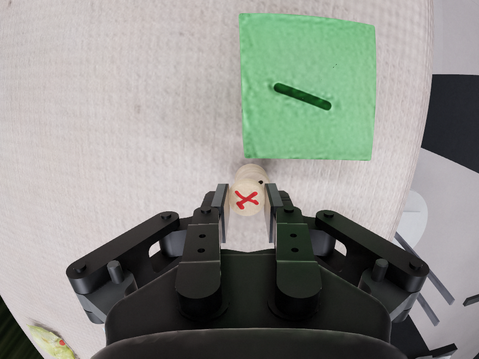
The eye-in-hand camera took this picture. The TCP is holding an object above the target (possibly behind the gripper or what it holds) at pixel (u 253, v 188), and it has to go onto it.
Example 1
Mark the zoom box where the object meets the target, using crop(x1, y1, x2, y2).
crop(200, 130, 300, 230)
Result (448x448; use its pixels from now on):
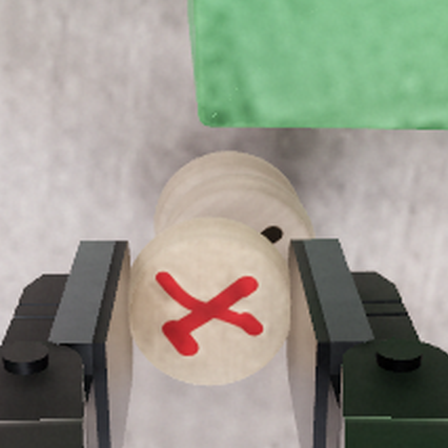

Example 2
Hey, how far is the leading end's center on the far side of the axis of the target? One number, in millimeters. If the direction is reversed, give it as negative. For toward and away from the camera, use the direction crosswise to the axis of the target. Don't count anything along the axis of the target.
2

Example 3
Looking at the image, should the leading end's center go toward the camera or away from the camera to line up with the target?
toward

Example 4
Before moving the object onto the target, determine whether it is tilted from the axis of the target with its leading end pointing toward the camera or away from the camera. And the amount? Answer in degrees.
1 degree away

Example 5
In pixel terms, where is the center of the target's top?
[238, 262]

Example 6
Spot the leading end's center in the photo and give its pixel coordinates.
[209, 288]

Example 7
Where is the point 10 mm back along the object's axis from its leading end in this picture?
[209, 315]

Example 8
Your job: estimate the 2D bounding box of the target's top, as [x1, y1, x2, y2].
[163, 190, 314, 331]

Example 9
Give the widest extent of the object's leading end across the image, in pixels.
158

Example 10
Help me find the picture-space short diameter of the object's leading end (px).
144

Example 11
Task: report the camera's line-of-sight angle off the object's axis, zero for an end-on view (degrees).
23

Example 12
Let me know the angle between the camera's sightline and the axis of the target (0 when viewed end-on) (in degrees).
22

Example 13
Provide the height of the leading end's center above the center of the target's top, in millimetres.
6

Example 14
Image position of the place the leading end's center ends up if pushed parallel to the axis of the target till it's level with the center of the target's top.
[209, 273]

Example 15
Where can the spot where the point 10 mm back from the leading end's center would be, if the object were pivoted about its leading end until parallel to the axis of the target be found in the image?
[209, 316]
